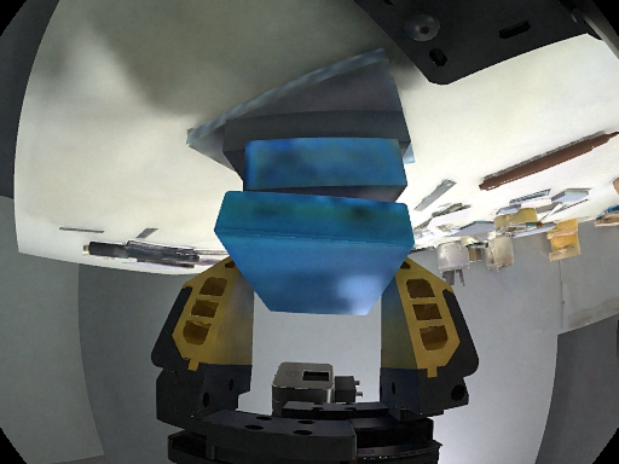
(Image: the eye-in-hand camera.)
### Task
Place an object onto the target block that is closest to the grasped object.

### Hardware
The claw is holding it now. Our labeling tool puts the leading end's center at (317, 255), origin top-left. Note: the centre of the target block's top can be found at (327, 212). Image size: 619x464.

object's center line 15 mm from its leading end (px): (316, 282)
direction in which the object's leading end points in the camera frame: [0.05, -0.84, 0.54]
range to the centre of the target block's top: 13.4 cm
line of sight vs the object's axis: 62°
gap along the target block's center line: 22.2 mm
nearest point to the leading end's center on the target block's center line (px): (330, 254)
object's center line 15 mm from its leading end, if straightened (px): (319, 284)
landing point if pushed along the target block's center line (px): (315, 213)
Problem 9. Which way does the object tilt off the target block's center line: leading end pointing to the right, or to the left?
right
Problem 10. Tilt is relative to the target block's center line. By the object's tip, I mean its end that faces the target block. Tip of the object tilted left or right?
Right
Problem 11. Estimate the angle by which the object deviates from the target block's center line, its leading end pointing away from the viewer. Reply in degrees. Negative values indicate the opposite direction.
20
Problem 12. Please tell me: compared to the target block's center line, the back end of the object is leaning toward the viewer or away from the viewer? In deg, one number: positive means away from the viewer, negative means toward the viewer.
-20
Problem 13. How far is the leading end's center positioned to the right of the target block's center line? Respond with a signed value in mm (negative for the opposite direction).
-6.7
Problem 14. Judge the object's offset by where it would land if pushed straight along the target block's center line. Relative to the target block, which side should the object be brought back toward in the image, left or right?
Right
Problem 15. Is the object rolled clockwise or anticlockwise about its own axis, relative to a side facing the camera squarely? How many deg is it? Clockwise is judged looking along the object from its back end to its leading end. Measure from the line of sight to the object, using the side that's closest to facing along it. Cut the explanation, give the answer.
anticlockwise, 1°
